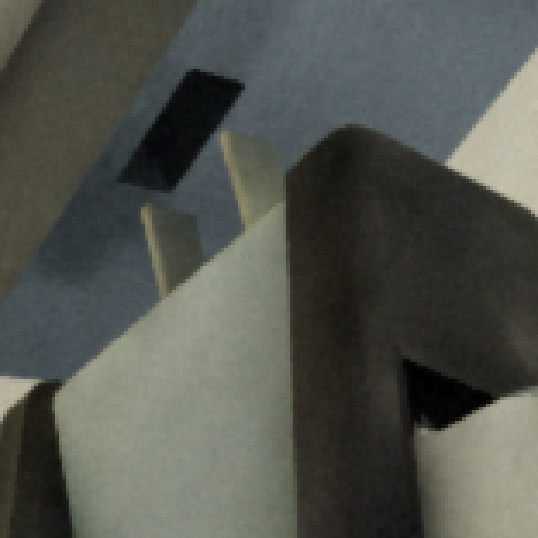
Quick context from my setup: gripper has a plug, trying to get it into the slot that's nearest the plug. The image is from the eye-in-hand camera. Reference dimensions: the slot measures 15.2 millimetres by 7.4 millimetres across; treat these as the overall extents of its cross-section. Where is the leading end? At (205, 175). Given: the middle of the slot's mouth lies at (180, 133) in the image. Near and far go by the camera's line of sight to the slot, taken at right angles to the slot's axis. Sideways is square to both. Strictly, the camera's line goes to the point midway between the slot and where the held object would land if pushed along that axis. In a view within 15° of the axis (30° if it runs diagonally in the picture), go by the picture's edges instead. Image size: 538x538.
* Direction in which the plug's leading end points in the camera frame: [-0.20, -0.76, 0.61]
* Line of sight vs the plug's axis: 56°
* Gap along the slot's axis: 8 mm
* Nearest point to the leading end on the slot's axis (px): (208, 181)
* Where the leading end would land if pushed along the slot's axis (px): (178, 127)
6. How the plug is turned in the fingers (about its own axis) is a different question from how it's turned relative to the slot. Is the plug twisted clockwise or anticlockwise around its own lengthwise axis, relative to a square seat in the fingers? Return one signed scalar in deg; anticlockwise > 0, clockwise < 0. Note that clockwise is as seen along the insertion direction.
-1
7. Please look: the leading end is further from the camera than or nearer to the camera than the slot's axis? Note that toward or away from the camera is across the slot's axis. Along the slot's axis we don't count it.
Nearer
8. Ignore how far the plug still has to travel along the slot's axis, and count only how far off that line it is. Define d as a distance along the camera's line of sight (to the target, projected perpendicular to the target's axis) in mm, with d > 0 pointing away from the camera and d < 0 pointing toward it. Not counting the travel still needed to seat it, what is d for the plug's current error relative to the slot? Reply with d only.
-1
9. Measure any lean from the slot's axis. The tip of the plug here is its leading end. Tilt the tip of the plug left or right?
Left
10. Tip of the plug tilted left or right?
Right
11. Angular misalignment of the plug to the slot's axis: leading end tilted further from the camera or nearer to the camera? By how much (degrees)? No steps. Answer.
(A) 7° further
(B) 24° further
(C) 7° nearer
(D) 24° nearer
C
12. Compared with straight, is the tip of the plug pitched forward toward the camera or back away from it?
The tip is pitched forward toward the camera.
